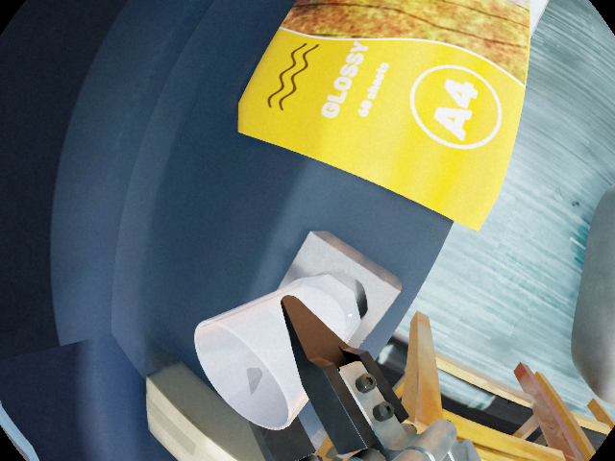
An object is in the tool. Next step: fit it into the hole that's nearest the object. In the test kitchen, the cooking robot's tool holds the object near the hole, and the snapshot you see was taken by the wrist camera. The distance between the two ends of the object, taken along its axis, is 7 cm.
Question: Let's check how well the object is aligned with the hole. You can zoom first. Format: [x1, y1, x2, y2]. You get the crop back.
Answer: [180, 220, 400, 440]
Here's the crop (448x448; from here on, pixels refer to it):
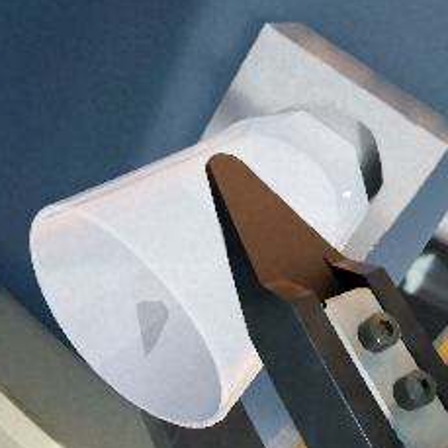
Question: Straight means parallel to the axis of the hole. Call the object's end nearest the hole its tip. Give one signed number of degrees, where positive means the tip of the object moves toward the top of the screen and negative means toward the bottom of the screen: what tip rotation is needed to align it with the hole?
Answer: -10
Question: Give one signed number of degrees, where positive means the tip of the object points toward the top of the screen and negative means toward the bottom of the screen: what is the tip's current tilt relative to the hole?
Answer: 10
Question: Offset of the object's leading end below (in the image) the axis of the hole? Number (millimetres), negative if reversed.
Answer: -6.0
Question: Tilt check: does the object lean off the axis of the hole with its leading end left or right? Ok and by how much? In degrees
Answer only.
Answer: right, 9°
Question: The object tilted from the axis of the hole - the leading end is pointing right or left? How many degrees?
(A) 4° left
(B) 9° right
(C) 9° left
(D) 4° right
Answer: B
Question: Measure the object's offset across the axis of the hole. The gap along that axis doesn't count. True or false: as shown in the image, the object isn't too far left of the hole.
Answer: True
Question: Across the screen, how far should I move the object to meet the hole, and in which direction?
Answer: 4.9 mm to the left
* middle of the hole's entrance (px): (315, 167)
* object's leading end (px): (300, 178)
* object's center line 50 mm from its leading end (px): (182, 276)
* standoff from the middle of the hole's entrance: 30.1 mm
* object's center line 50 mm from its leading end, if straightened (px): (212, 249)
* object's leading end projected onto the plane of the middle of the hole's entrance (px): (330, 151)
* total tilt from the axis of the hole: 14°
